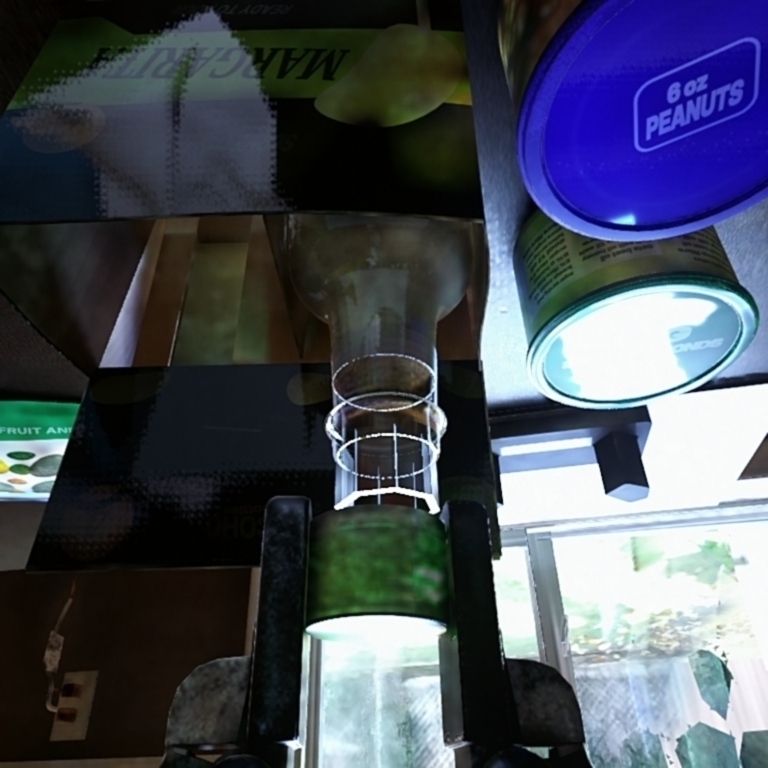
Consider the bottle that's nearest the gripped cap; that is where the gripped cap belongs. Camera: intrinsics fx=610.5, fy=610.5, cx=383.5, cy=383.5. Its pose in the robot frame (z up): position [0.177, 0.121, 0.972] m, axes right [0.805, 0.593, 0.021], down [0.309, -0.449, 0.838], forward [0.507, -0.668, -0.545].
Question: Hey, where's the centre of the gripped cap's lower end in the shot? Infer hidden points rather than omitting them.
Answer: [376, 529]

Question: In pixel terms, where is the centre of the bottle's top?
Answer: [387, 508]

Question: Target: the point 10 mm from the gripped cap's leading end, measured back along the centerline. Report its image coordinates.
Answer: [376, 584]

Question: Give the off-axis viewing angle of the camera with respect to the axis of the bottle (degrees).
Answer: 69

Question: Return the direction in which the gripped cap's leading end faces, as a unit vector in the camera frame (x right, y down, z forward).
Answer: [-0.01, -0.84, 0.54]

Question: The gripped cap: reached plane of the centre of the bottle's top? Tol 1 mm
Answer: no

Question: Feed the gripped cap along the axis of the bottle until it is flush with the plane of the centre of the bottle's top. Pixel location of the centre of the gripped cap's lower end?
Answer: [375, 499]

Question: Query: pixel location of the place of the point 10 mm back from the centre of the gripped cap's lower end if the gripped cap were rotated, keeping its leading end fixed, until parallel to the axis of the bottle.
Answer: [376, 584]

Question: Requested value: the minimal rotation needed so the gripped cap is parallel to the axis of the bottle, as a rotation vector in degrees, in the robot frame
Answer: [-1, 0, 0]

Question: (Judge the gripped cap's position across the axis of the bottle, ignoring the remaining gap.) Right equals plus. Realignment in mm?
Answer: 2.3 mm

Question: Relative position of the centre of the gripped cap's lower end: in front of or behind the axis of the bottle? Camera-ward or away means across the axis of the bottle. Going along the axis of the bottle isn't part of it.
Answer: in front

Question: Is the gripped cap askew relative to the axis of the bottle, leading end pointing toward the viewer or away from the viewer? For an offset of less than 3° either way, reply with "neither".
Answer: neither

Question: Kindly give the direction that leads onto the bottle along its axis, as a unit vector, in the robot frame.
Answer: [0.00, 0.00, -1.00]

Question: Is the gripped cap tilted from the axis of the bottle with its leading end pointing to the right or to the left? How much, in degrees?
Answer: 1° right

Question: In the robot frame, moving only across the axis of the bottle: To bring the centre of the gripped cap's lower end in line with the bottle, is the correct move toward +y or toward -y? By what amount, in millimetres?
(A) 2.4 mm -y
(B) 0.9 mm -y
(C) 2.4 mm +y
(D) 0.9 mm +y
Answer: A

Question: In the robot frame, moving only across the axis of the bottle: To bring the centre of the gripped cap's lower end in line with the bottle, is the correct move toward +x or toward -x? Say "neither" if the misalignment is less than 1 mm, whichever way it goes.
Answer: +x

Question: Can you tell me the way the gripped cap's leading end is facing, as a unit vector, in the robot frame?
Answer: [0.00, 0.01, -1.00]

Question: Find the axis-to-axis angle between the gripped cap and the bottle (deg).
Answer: 1
